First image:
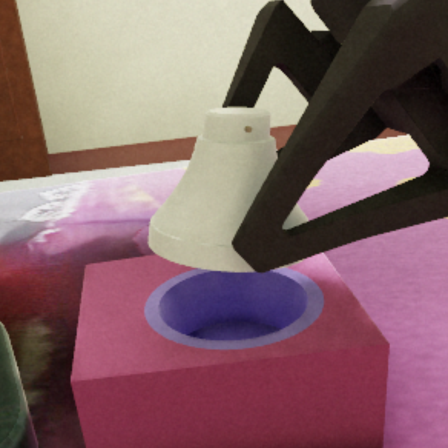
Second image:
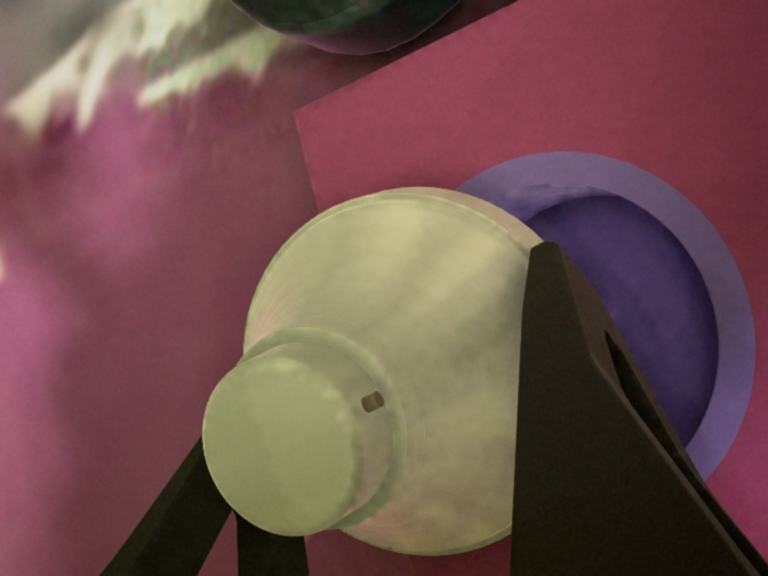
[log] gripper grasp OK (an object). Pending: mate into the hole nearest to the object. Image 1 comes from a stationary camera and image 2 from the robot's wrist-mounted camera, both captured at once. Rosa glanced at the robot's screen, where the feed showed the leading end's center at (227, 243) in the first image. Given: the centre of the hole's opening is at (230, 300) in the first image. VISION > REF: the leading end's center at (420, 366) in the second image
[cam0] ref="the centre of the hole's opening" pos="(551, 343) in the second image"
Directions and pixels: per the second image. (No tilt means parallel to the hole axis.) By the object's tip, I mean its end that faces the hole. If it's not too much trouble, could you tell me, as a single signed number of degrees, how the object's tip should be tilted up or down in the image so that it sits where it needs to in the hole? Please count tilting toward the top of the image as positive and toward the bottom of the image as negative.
-8°

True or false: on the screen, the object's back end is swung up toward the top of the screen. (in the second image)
False

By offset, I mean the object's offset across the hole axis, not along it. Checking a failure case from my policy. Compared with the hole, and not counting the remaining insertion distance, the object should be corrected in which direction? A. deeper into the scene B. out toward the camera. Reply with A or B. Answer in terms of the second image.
B

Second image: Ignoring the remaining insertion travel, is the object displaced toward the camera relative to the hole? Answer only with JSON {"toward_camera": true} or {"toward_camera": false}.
{"toward_camera": false}

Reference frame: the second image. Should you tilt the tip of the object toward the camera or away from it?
toward

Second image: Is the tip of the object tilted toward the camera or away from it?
away

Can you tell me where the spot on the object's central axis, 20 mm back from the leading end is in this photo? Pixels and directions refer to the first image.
(231, 190)

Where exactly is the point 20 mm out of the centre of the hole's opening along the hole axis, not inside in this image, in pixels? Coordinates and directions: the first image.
(227, 257)

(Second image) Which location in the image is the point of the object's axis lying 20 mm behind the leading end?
(370, 395)

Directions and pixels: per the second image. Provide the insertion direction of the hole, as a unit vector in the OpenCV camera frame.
[0.50, 0.00, 0.86]

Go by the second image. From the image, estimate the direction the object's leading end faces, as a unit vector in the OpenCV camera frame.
[0.40, -0.13, 0.91]

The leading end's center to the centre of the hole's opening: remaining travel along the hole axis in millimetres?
31 mm

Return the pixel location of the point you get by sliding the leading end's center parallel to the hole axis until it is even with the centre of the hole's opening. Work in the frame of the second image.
(495, 354)

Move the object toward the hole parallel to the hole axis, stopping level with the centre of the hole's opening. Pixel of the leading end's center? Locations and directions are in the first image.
(232, 314)

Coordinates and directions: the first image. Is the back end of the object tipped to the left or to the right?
right

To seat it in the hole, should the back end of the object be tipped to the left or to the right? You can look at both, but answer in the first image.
left
